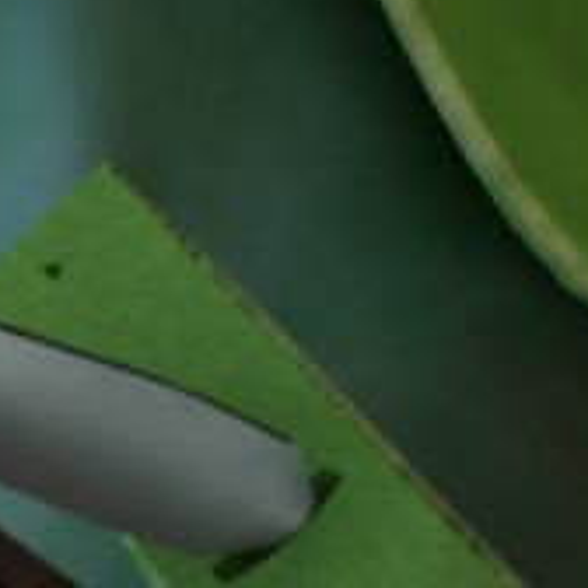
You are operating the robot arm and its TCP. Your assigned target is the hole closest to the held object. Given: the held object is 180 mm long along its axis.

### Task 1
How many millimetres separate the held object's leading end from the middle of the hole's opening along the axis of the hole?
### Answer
13.5 mm
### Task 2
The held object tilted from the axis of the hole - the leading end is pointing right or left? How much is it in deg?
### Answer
Right, 9°
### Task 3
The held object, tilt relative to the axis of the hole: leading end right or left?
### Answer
Right
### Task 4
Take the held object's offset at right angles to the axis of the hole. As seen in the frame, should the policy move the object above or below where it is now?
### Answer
Above
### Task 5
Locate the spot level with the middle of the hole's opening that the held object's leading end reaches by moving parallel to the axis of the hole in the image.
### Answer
(339, 561)
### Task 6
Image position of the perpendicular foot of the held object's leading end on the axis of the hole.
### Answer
(229, 488)
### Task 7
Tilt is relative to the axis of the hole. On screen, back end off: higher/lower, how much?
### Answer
Lower, 2°
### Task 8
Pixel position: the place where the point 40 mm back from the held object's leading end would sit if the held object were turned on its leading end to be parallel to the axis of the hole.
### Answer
(125, 388)
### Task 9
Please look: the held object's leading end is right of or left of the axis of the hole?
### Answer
Right
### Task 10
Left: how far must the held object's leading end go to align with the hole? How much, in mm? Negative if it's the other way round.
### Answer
5.1
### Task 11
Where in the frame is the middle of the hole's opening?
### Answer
(278, 527)
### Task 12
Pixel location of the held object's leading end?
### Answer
(292, 523)
